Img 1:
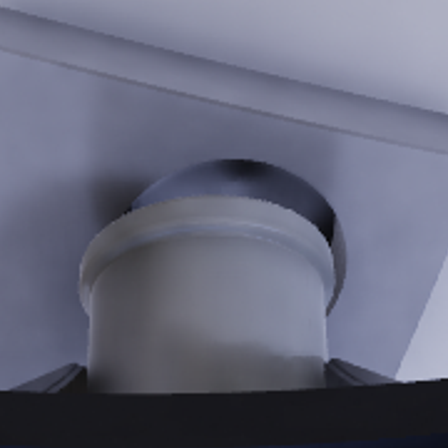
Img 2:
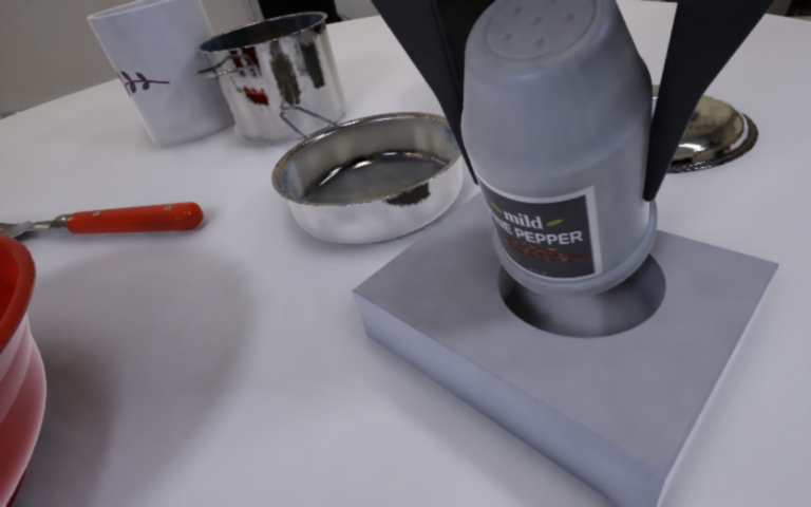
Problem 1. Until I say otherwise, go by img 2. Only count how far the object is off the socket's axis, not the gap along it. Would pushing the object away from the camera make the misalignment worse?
Yes

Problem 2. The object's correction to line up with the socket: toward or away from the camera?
Toward

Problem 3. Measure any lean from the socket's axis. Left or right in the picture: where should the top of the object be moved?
Right

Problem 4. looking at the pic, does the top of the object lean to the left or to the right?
left

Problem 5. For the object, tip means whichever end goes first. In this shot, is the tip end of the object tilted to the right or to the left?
It's tilted to the right.

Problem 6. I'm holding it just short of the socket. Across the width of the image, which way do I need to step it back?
To the right.

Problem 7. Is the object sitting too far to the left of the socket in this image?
Yes

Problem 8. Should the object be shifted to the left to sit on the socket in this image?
No

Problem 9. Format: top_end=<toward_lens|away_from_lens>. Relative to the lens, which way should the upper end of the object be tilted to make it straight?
top_end=away_from_lens

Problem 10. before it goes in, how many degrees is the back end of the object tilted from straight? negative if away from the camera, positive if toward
+25°

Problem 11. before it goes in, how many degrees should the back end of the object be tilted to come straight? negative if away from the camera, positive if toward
-25°
